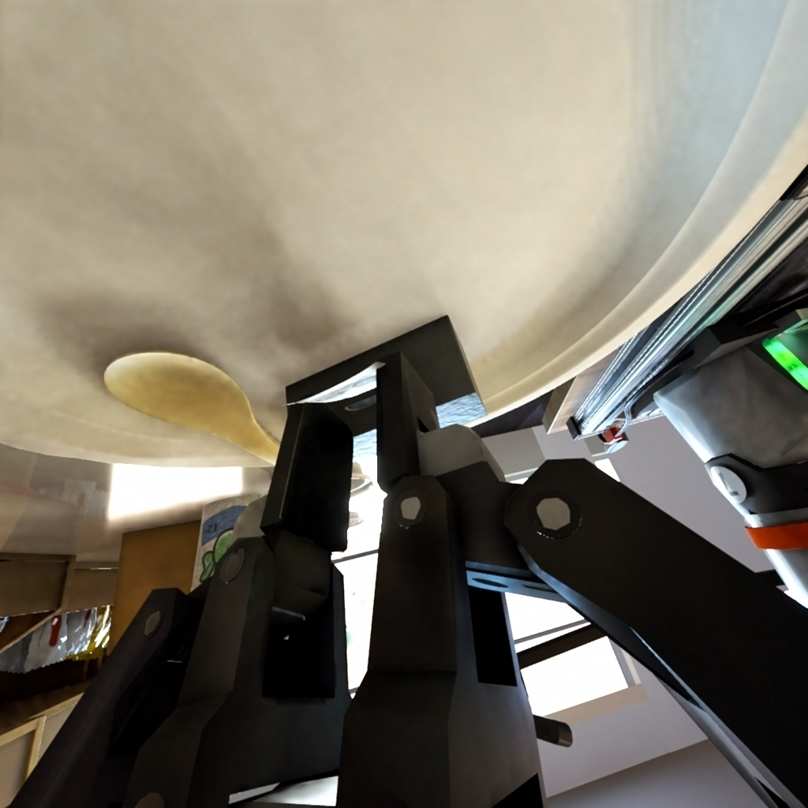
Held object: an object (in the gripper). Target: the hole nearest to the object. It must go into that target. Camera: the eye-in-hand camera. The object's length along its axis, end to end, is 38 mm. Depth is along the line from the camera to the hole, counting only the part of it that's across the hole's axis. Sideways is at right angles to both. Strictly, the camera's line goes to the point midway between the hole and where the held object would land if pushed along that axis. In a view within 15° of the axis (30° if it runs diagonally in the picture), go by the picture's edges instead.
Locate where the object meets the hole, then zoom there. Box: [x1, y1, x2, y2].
[310, 250, 480, 420]
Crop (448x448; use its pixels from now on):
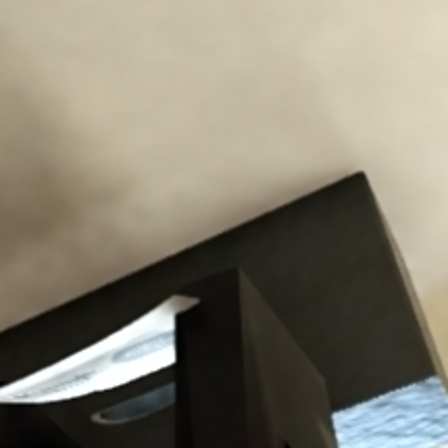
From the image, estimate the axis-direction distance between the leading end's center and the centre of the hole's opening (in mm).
8.1 mm
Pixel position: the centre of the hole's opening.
(183, 389)
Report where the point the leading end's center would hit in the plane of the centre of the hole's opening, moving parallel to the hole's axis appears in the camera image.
(207, 375)
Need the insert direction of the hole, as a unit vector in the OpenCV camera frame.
[0.37, 0.32, 0.87]
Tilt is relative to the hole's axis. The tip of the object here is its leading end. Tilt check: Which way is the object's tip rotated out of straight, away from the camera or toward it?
The tip is rotated 21.0° away from the camera.
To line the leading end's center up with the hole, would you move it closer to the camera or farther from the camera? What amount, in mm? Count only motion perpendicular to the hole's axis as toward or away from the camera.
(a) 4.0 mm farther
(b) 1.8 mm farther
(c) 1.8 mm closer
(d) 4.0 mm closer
b
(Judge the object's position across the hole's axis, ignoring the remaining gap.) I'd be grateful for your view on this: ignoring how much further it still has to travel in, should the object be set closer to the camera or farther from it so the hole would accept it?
farther
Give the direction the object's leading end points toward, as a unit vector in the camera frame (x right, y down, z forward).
[0.24, -0.08, 0.97]
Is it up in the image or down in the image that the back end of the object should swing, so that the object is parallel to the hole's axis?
Up
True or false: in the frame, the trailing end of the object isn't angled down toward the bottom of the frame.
False
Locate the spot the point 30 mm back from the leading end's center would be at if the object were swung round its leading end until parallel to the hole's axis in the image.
(52, 244)
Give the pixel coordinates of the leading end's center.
(182, 354)
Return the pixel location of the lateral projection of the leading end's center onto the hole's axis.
(156, 369)
